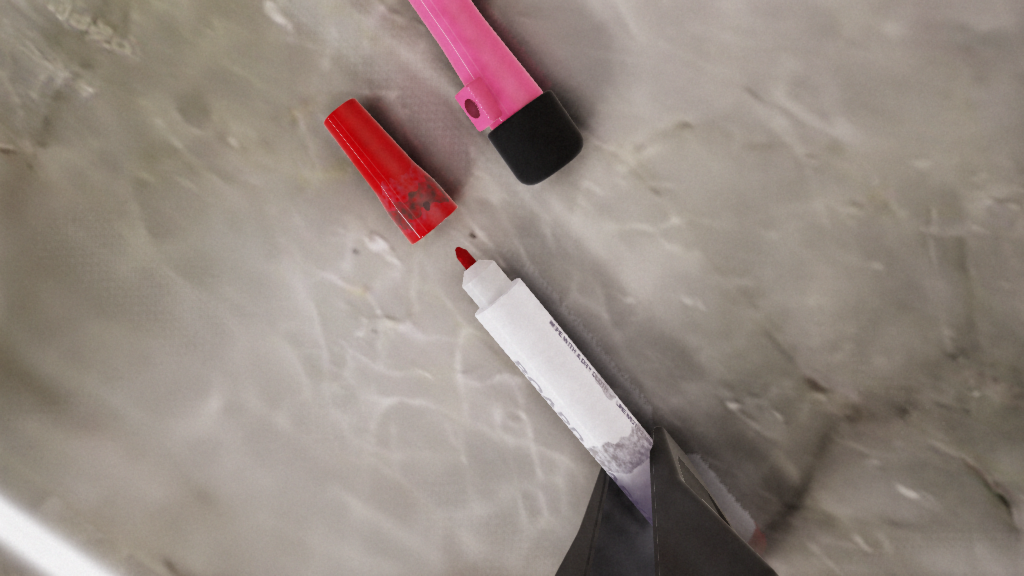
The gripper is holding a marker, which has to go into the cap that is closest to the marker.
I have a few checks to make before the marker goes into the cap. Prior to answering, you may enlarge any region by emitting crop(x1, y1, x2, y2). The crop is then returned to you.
crop(360, 180, 570, 390)
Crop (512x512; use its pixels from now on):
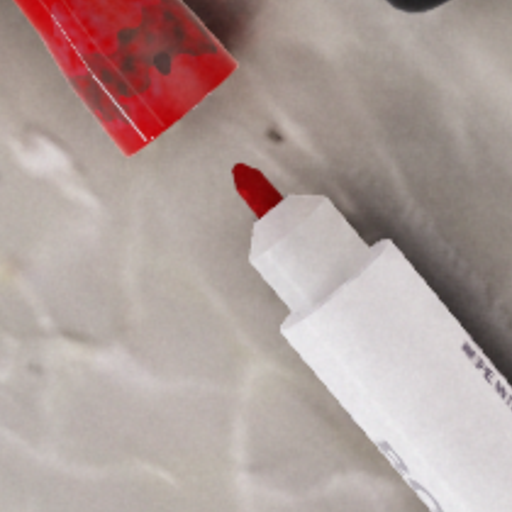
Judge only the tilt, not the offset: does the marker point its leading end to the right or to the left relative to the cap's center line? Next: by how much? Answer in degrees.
0°
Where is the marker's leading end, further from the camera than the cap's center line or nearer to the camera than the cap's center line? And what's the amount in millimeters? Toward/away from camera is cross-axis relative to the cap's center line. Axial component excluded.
Can't tell exactly from this view: somewhere between 7 mm nearer and 19 mm further. I'd look again from closer, or from another side.
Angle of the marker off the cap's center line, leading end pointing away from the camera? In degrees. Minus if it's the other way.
+2
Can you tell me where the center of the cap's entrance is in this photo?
[183, 112]
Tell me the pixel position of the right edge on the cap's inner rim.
[234, 69]
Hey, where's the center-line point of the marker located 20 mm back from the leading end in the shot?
[366, 323]
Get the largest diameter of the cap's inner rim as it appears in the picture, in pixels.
132
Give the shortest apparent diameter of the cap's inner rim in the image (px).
5
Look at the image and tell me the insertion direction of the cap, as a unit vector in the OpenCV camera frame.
[-0.63, -0.76, -0.16]
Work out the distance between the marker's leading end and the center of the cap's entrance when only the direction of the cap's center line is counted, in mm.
7
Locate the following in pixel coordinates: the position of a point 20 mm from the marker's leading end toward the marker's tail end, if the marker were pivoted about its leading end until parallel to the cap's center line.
[366, 322]
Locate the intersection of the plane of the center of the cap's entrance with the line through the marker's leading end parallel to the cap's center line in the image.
[188, 108]
